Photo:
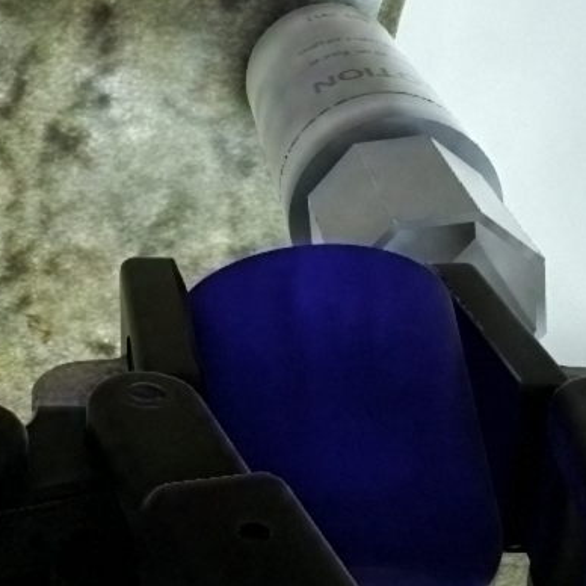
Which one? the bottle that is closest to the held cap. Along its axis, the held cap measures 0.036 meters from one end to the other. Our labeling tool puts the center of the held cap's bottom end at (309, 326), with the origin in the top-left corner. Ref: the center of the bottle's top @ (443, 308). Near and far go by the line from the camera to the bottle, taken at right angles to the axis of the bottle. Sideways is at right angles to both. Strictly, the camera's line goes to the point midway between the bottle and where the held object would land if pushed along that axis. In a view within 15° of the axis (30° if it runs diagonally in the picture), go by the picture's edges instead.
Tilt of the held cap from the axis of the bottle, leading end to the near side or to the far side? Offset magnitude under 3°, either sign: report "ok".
Near side

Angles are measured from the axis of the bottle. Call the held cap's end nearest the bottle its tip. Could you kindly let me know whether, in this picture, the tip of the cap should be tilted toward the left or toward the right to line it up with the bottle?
The tip should be tilted toward the left.

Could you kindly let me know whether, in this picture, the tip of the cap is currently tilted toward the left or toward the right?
The tip is tilted toward the right.

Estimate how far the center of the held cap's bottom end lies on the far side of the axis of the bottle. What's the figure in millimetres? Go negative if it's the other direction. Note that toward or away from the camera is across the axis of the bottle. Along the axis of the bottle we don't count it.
-13.2

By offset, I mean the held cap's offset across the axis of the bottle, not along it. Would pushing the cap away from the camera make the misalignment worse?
No

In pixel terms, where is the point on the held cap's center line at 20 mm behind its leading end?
(329, 468)

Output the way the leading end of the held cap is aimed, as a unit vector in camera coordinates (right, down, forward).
[0.02, -0.76, 0.65]

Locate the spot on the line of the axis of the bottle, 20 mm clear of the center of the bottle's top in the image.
(482, 381)

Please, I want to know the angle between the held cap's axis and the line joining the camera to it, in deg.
58°

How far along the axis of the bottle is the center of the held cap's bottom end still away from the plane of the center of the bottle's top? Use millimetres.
14.8 mm

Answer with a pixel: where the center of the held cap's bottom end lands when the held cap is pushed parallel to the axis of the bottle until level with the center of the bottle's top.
(294, 276)
